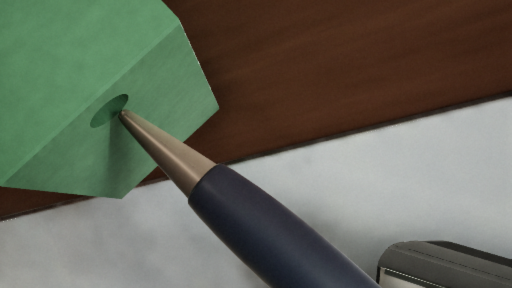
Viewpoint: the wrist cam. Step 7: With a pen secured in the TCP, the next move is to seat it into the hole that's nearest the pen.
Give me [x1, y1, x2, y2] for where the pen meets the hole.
[50, 68, 270, 288]
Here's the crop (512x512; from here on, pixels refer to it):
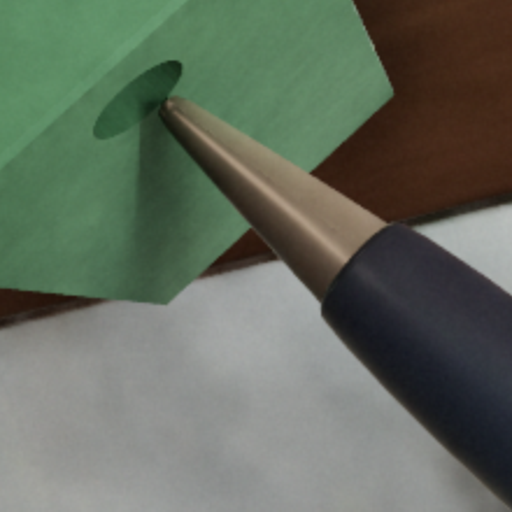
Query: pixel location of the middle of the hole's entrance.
(138, 100)
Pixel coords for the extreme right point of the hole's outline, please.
(181, 63)
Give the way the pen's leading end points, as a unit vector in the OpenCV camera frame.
[-0.76, -0.64, 0.13]
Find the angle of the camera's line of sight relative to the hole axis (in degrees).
71
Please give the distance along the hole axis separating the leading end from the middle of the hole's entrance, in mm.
0.9
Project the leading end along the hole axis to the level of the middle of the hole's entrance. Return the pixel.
(155, 92)
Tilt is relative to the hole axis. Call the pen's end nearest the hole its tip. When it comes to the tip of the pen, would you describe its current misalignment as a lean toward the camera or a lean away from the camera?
Away
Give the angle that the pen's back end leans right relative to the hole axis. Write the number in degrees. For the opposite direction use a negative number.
6
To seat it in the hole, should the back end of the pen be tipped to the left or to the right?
left
